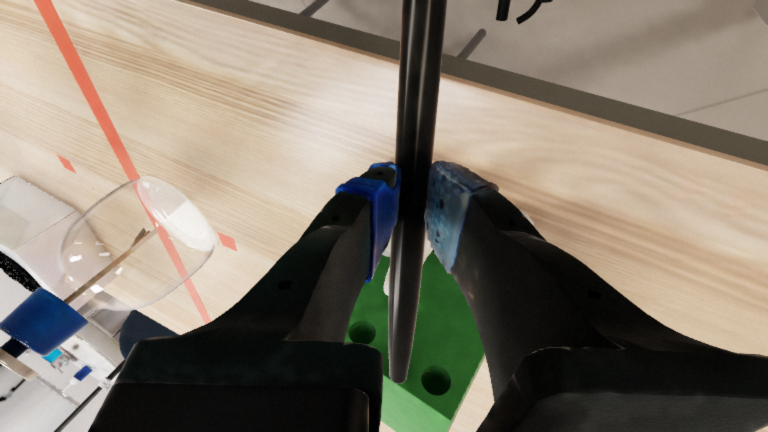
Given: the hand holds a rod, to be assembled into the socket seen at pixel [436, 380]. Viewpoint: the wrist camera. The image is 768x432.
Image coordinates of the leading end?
(398, 379)

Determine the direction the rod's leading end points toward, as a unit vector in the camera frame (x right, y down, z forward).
[-0.03, 0.90, 0.43]

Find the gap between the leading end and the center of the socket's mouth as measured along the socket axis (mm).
14 mm

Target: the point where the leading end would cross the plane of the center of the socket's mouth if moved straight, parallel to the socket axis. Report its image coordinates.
(396, 392)

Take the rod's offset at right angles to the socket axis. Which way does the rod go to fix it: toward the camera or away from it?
Away from the camera, 10 mm.

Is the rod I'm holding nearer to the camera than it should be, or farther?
It's nearer than it should be.

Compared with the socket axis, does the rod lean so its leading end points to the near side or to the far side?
Near side

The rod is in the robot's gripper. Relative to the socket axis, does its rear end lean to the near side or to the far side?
Far side

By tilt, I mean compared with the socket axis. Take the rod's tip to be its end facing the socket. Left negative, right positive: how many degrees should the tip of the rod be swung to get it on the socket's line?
-4°

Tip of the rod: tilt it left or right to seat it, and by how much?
Left by 4°
